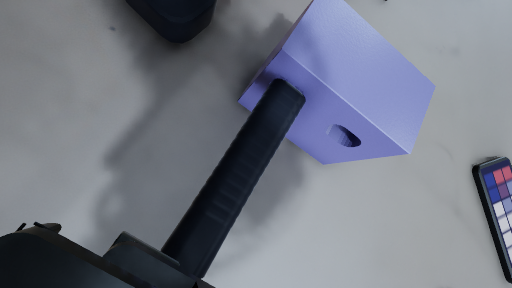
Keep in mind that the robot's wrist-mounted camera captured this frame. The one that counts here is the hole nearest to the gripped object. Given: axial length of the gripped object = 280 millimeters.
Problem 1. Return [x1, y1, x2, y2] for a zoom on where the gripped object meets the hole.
[170, 40, 330, 200]
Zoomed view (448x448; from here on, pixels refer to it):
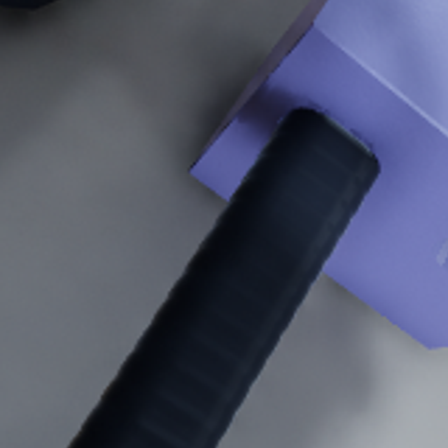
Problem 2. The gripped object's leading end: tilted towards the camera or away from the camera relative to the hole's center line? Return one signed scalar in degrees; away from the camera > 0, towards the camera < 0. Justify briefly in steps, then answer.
If it were straight, the gripped object would be seen about 58° from end-on
It's seen about 57° from end-on
Its back end leans 58 - 57 = 1° towards the camera, so its leading end points away from the camera
Answer: +1
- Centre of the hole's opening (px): (327, 148)
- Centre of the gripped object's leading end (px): (331, 144)
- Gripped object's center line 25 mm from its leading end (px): (286, 217)
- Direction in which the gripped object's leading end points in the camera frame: [0.50, -0.80, 0.33]
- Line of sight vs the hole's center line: 58°
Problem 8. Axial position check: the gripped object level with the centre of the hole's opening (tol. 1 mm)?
Yes
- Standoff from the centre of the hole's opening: 0.6 mm
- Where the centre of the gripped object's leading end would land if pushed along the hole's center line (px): (332, 143)
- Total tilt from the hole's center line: 1°
